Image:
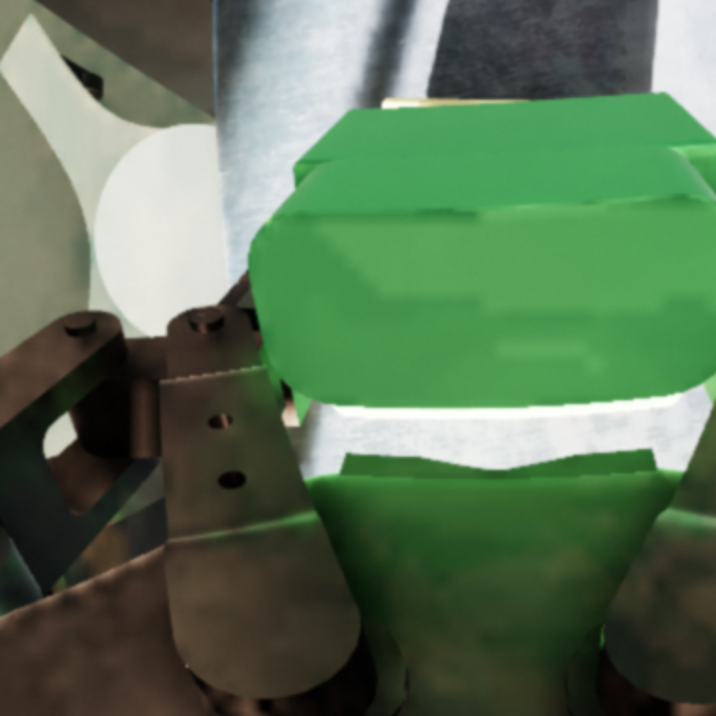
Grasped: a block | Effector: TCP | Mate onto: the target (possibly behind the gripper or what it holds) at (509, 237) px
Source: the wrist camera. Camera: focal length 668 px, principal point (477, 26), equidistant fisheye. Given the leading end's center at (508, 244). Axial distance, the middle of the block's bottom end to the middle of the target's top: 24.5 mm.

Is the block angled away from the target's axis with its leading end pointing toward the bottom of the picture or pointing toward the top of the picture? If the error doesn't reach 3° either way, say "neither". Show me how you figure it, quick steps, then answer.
Leading end at (508, 244)
50 mm back along its center line: (504, 388)
If it were straight, that would be at (507, 227)
The difference has a component of 163.5 px toward the bottom of the picture
At about 7.01 px/mm, that's 163.5 / 7.01 = 23.3 mm
Its top leans asin(23.3 / 50) = 28° that way, so its leading end points toward the top of the picture
Answer: up

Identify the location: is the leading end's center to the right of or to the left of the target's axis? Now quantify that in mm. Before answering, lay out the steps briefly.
Leading end at (508, 244), target at (509, 237)
Gap along the axis ≈ 24.5 mm
Pushed straight on, it lands at (508, 249)
Its miss has a component of 1.4 px to the left
Scale that way ≈ 4.08 px/mm
Offset = 1.4 / 4.08 = 0.3 mm
Answer: 0.3 mm left

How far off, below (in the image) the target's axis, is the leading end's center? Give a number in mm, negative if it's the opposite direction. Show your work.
Leading end at (508, 244), target at (509, 237)
Gap along the axis ≈ 24.5 mm
Pushed straight on, it lands at (508, 249)
Its miss has a component of 12.2 px toward the bottom of the picture
Scale that way ≈ 4.0 px/mm
Offset = 12.2 / 4.0 = 3.0 mm
Answer: +3.0

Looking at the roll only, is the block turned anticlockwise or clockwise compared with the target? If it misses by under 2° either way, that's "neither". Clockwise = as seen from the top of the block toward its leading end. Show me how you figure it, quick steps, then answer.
Across its leading end, its midline runs from (349, 248) to (668, 233)
Matched to the target, that would run from (348, 238) to (667, 243)
So it's rolled about 4° anticlockwise
Answer: anticlockwise

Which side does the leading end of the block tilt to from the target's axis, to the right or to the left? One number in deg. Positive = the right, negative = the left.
+1
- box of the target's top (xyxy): [357, 95, 654, 377]
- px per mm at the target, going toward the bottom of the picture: 4.0
